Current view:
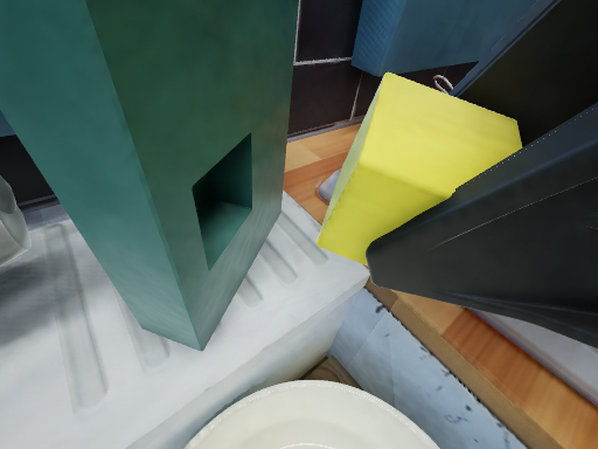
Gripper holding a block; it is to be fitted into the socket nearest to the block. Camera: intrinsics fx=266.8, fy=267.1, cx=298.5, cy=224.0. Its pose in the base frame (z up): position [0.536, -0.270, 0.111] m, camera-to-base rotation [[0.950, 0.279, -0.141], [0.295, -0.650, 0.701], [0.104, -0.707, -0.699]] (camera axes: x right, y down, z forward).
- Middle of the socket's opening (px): (230, 201)
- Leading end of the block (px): (347, 164)
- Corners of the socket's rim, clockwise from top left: (191, 186), (251, 131), (252, 209), (208, 272)
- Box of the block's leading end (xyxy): [314, 69, 386, 246]
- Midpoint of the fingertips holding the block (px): (376, 219)
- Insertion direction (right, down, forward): [-0.95, -0.28, 0.14]
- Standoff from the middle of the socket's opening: 30 mm
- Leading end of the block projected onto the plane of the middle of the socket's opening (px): (227, 134)

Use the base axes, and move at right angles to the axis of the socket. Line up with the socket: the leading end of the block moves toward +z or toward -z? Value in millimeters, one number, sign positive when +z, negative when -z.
-20

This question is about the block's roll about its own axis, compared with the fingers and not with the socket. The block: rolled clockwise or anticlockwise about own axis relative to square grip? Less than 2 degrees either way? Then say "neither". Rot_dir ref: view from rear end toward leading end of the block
Anticlockwise

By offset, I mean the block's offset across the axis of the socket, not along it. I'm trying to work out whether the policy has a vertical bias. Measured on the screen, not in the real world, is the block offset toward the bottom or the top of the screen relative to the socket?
Top

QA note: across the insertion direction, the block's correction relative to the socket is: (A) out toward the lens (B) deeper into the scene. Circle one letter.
B

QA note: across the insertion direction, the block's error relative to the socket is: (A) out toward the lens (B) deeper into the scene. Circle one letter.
A

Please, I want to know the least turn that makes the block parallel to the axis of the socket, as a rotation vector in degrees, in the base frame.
[0, -8, -1]

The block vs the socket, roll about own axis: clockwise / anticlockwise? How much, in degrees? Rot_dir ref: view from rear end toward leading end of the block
Anticlockwise, 13 degrees

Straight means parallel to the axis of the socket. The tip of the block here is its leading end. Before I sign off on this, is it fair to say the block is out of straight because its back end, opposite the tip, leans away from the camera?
Yes

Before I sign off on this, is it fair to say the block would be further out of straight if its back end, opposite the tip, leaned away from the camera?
Yes

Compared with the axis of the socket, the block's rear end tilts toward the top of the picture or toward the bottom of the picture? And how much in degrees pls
Down, 6 degrees

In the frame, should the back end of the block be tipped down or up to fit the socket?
up
